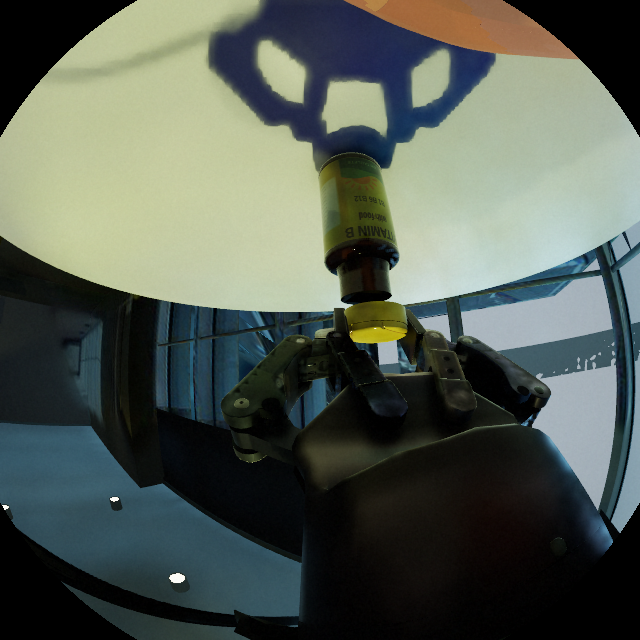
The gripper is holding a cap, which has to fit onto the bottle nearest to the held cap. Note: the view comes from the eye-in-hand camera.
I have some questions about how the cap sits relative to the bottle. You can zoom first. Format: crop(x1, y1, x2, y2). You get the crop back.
crop(330, 250, 450, 370)
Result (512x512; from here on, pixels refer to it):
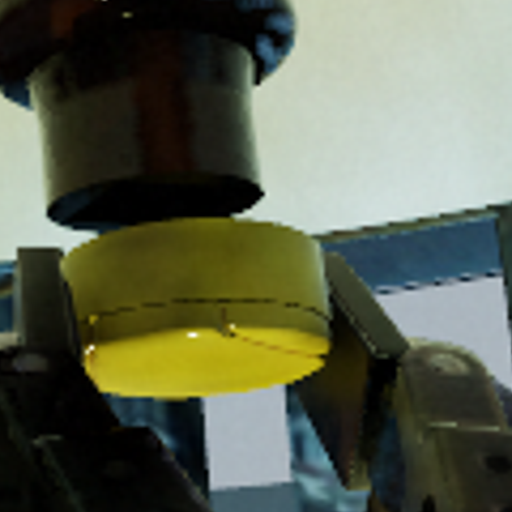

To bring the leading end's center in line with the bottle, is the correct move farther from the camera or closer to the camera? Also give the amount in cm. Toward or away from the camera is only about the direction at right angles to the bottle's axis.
Can't tell exactly from this view: somewhere between 0.8 cm closer and 0.3 cm farther. I'd look again from closer, or from another side.

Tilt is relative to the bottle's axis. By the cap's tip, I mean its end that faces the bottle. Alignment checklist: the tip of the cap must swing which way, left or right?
left

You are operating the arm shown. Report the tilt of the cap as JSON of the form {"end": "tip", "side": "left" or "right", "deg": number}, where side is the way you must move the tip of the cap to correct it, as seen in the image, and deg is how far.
{"end": "tip", "side": "left", "deg": 1.7}
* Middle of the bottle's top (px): (154, 205)
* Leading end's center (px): (190, 263)
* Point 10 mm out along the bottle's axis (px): (161, 272)

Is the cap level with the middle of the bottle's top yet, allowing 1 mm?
No
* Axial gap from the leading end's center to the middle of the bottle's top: 0.8 cm
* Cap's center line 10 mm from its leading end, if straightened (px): (196, 329)
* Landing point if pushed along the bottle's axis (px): (185, 213)
